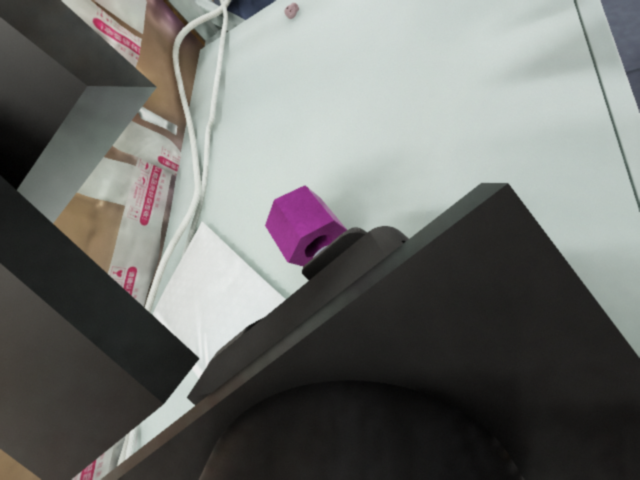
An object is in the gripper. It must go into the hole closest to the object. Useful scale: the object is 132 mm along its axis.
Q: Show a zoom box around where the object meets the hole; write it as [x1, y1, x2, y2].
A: [290, 180, 390, 280]
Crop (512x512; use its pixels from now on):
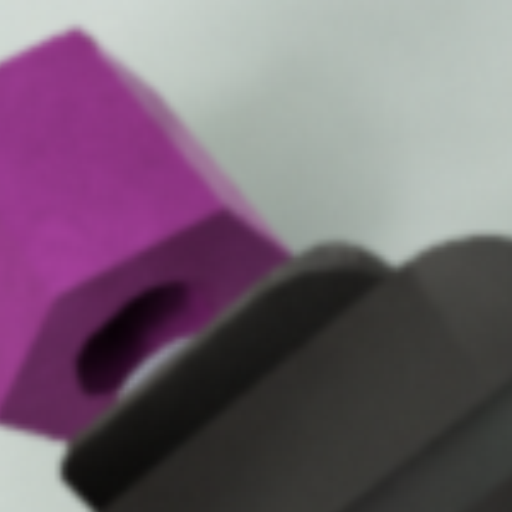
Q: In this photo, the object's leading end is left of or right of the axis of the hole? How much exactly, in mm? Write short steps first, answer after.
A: Leading end at x=162, y=362, hole at x=147, y=338
Gap along the axis ≈ 3.7 mm
Pushed straight in, it lands at x=146, y=340
Its miss has a component of 2.3 px left
Scale that way ≈ 8.22 px/mm
Offset = 2.3 / 8.22 = 0.3 mm
Answer: 0.3 mm left
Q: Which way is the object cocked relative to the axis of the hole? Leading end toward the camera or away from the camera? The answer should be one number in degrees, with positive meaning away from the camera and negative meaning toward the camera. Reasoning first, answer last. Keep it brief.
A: If it were straight, the object would be seen about 64° from end-on
It's seen about 71° from end-on
Its rear end leans 71 - 64 = 7° away from the camera, so its leading end points toward the camera
Answer: -7
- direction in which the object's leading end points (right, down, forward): [-0.55, -0.76, 0.36]
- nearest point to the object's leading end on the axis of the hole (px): x=163, y=360
